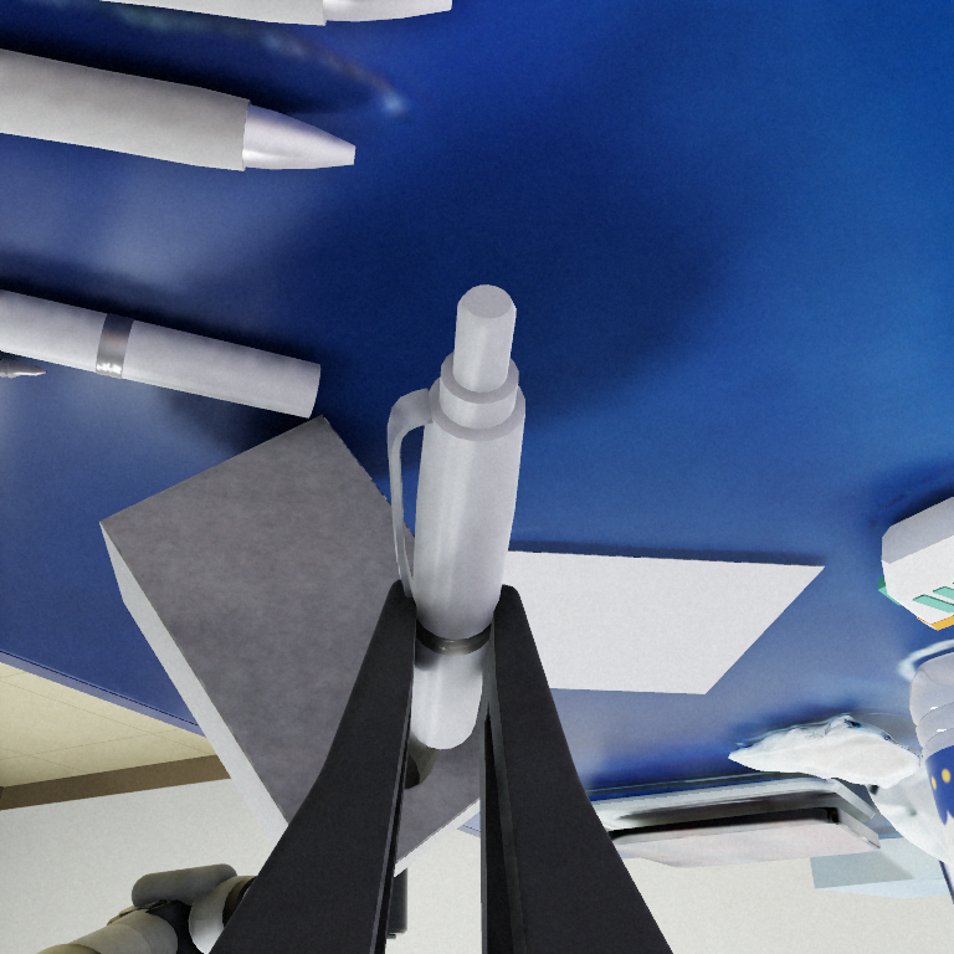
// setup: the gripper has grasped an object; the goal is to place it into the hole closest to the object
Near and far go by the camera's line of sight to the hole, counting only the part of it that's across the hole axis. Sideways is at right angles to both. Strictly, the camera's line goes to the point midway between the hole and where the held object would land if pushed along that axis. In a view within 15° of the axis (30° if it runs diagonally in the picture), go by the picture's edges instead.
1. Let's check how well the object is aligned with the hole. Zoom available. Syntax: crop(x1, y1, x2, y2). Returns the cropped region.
crop(310, 590, 540, 820)
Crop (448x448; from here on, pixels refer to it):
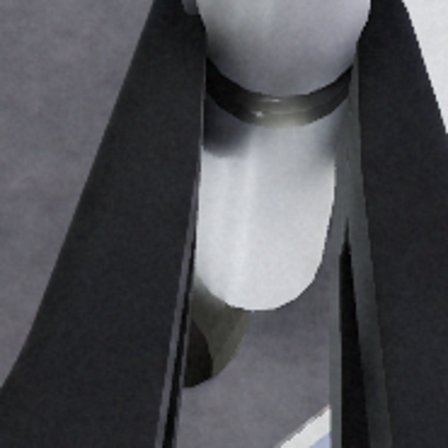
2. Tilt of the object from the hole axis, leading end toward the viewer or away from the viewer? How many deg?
Toward, 1°
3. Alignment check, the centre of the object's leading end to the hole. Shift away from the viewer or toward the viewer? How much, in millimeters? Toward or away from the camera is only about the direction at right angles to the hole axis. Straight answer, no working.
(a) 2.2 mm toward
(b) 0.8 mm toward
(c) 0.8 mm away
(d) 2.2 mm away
a
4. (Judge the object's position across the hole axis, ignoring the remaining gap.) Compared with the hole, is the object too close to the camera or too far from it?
Too far
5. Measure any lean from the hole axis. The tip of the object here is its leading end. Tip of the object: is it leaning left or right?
Right.
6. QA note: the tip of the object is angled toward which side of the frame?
Right
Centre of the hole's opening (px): [171, 308]
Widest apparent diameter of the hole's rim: 161 px
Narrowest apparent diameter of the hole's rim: 157 px
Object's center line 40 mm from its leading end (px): [276, 31]
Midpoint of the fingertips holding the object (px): [278, 20]
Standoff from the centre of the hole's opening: 20.8 mm
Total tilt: 9°
